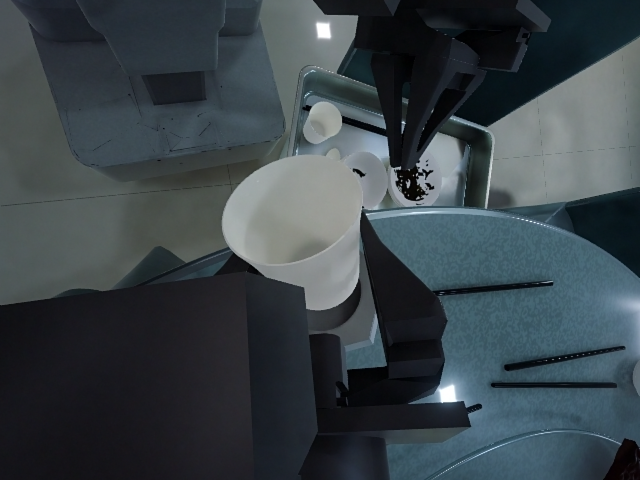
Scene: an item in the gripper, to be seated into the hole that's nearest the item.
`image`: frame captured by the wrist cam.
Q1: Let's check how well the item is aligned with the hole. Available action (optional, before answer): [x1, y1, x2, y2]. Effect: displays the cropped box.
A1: [230, 120, 460, 350]
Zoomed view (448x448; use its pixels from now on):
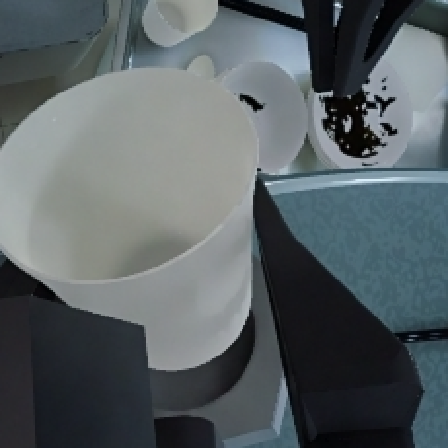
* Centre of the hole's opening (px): [178, 331]
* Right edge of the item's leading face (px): [250, 297]
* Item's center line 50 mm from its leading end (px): [139, 215]
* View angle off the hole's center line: 19 deg
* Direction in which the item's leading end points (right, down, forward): [0.21, 0.57, 0.80]
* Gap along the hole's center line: 27.9 mm
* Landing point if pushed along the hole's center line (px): [193, 324]
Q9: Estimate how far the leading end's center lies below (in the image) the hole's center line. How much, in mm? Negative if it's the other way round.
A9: -2.2
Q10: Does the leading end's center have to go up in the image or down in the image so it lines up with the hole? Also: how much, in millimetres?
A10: Down, 2.2 mm
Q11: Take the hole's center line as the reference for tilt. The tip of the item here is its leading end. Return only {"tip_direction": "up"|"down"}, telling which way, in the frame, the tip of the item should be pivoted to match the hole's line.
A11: {"tip_direction": "up"}
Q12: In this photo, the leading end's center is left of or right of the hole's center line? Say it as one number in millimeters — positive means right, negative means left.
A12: 5.8
